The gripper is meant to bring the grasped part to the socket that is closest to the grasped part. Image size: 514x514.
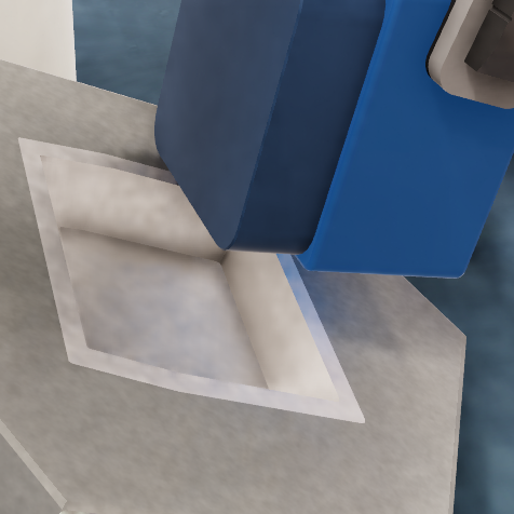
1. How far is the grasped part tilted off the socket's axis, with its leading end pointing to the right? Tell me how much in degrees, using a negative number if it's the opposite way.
14
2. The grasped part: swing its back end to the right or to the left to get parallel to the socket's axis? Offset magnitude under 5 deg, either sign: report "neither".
Right
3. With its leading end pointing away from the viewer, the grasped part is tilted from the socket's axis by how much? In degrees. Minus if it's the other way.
-3
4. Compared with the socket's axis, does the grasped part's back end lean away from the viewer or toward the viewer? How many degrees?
3 deg away
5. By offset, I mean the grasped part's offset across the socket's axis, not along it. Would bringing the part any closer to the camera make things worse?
No
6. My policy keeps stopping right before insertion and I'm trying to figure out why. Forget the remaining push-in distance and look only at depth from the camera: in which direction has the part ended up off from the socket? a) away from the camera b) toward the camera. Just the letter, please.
a
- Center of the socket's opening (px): [183, 270]
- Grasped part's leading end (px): [295, 207]
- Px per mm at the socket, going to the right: 4.6
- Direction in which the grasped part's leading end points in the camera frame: [-0.22, 0.83, 0.52]
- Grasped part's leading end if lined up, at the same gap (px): [208, 229]
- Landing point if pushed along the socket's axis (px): [271, 245]
